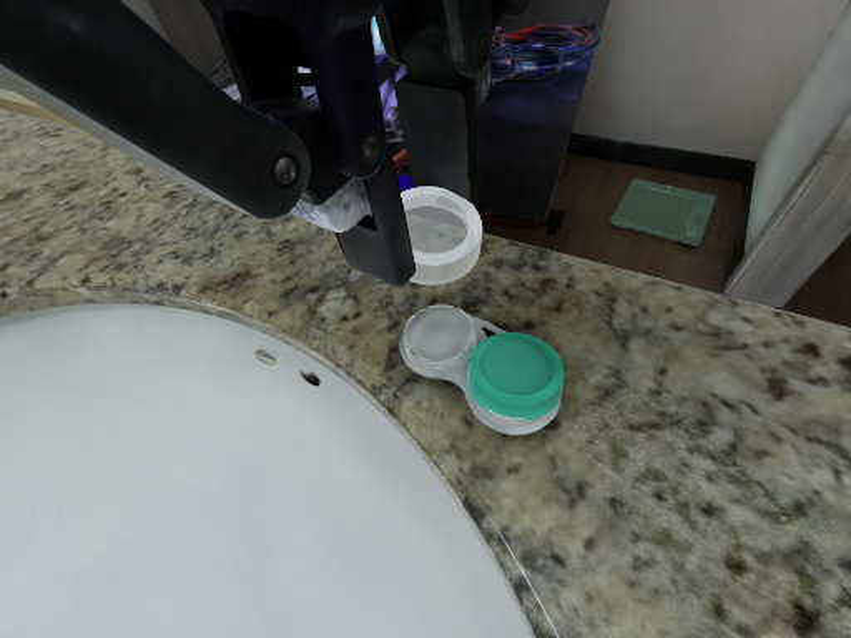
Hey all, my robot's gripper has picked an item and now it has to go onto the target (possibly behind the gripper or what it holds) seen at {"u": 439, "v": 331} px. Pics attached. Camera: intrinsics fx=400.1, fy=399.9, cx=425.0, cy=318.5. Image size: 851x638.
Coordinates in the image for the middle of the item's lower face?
x=429, y=242
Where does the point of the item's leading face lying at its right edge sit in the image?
x=479, y=240
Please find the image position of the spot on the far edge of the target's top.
x=435, y=304
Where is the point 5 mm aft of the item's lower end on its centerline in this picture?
x=430, y=231
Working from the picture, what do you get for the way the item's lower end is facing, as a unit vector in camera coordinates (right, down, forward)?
[-0.06, 0.47, 0.88]
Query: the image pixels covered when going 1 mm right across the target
2.7
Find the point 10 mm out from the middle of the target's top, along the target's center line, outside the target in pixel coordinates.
x=436, y=314
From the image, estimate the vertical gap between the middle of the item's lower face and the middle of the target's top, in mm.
36.9 mm
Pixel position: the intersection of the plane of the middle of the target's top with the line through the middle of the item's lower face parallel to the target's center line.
x=438, y=317
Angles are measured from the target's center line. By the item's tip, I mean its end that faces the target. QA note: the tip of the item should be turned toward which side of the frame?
Right
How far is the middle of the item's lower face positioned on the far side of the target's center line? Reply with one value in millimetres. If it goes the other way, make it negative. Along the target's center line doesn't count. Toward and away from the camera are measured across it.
7.0
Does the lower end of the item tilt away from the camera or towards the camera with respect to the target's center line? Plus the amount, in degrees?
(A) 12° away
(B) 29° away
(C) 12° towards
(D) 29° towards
A
